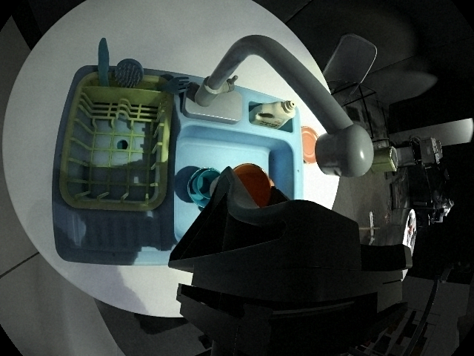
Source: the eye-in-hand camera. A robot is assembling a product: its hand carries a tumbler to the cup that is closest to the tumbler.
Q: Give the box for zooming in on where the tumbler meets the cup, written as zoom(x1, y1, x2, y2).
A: zoom(150, 100, 280, 230)
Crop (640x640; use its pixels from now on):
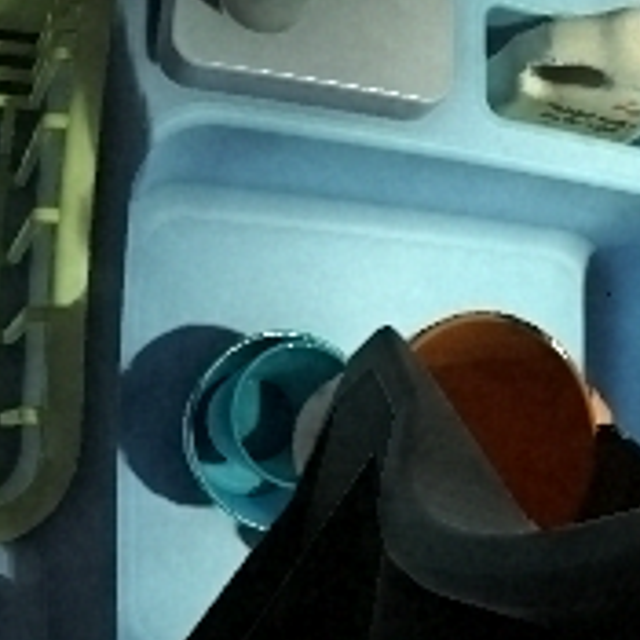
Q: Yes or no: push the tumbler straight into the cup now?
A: No. Shift the tumbler 8.3 mm toward the top of the picture and 10.9 mm away from the viewer. Then slide it straight in.
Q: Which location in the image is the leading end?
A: (361,446)
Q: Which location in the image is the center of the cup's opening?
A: (302,414)
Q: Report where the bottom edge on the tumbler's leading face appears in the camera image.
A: (366,520)
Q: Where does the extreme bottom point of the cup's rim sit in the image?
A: (306,484)
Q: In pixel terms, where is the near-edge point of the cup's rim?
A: (235,417)
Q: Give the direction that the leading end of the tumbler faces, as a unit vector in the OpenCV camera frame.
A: [-0.45, 0.07, 0.89]
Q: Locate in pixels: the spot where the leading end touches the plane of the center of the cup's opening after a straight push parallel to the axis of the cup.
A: (266,447)
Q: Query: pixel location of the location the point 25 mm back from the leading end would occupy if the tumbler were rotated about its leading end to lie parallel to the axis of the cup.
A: (414,446)
